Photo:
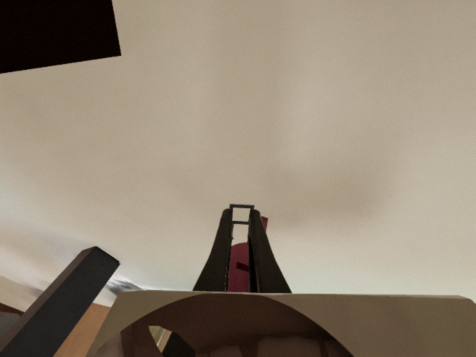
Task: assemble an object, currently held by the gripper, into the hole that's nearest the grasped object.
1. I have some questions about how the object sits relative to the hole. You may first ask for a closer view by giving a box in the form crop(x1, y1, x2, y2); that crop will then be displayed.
crop(190, 180, 300, 290)
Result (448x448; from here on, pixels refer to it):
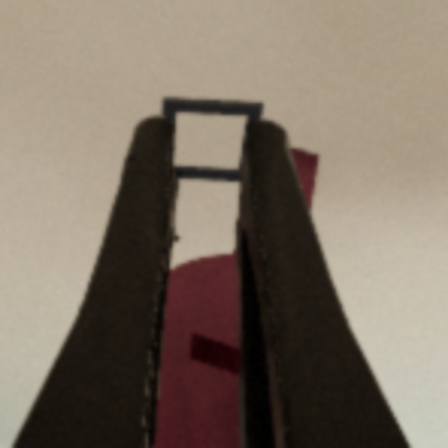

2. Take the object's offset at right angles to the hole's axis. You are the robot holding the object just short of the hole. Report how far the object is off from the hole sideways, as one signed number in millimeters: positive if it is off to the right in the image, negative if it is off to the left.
-9 mm

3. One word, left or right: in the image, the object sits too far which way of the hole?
left

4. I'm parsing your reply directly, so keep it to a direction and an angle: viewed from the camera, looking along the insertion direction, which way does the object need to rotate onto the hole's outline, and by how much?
clockwise 17°

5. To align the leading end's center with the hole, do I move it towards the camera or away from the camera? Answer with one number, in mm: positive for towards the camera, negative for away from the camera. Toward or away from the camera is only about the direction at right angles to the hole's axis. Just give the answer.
+10

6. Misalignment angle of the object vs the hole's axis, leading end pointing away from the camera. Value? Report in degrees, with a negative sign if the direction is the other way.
+6

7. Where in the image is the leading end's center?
(205, 177)

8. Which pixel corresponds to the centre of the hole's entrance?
(237, 361)

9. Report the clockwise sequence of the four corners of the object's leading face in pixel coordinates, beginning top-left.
(160, 172), (250, 176), (250, 182), (160, 177)

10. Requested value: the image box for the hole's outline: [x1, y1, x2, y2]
[184, 332, 289, 390]

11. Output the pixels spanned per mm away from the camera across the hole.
5.7

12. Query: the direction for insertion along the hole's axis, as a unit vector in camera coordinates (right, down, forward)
[-0.06, 0.77, 0.64]

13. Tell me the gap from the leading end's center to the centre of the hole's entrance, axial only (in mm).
35 mm

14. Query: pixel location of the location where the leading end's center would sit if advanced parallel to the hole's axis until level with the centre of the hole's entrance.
(193, 298)

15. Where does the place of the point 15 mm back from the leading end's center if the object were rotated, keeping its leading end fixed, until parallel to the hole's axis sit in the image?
(211, 111)
